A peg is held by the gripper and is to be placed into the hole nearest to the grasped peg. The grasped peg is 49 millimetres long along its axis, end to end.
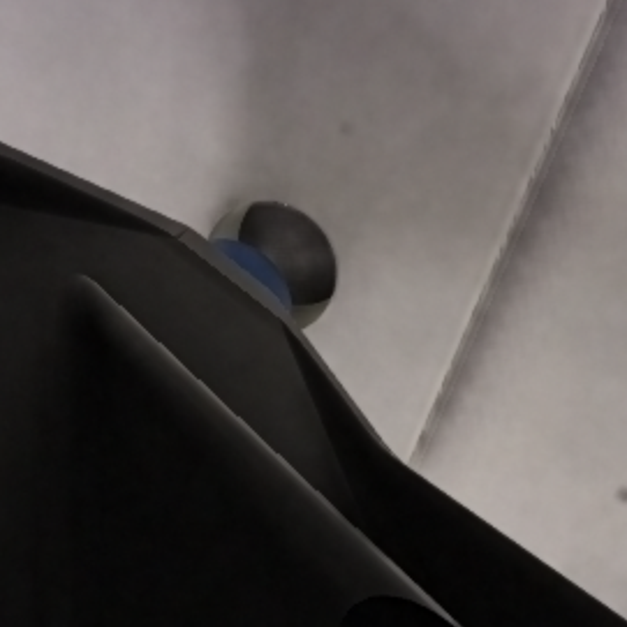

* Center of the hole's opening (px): [266, 269]
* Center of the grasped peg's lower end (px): [222, 307]
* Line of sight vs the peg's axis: 18°
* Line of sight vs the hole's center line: 23°
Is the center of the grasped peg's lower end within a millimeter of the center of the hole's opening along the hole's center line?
No
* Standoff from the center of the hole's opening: 9.5 mm
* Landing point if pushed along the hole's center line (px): [248, 286]
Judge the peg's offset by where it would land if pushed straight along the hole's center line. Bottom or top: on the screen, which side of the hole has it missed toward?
bottom
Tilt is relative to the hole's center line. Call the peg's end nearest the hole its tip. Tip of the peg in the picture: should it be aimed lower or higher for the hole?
higher
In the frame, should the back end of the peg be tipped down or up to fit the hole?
down
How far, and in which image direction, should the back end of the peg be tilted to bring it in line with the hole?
6° to the left
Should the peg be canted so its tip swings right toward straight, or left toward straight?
Right
